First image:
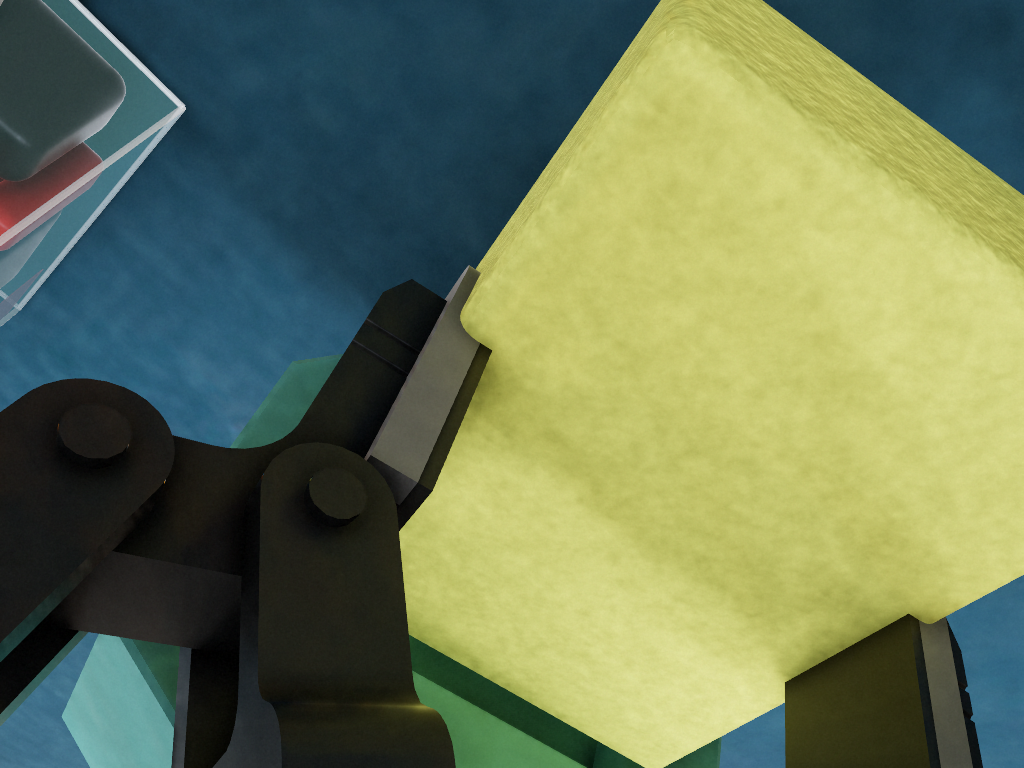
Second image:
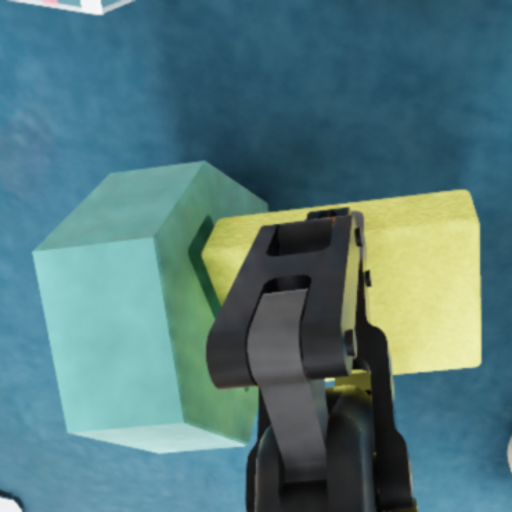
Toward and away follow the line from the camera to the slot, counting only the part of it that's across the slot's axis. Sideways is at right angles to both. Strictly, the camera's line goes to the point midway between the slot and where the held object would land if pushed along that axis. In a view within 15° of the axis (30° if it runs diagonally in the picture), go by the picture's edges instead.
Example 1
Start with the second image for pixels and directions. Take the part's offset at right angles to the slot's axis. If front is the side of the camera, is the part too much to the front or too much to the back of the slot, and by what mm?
Too much to the back, 2.3 mm.
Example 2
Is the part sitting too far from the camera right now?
Yes
